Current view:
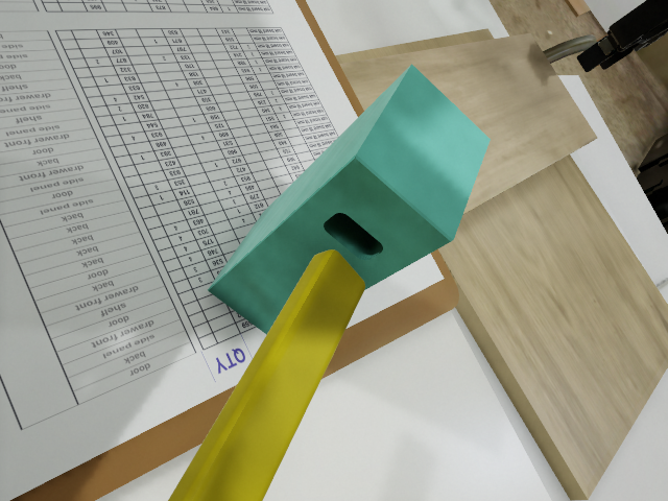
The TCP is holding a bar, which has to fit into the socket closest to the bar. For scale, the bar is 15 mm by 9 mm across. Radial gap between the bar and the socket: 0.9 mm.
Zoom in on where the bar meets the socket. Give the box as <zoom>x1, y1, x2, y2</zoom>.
<zoom>190, 150, 520, 480</zoom>
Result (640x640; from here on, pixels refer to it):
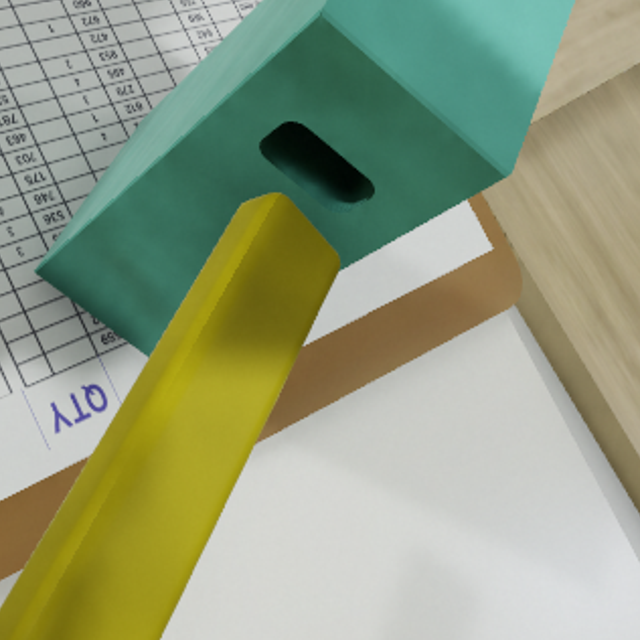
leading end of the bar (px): (295, 227)
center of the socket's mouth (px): (316, 168)
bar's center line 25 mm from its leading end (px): (215, 375)
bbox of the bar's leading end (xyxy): [246, 186, 343, 267]
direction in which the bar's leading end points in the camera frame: [0.39, -0.68, 0.62]
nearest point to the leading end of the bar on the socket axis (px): (283, 230)
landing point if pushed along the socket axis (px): (328, 165)

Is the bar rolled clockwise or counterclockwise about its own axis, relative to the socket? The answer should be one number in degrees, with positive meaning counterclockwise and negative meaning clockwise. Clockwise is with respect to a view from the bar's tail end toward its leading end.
-13

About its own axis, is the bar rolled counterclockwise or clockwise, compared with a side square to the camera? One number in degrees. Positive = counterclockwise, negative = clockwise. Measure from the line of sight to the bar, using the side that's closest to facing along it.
-31

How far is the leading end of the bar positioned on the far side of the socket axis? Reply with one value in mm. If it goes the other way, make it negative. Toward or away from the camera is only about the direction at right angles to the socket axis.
-2

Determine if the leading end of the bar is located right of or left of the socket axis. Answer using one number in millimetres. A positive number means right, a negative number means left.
1

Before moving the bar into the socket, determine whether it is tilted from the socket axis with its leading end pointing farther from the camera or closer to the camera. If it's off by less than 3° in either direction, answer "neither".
neither
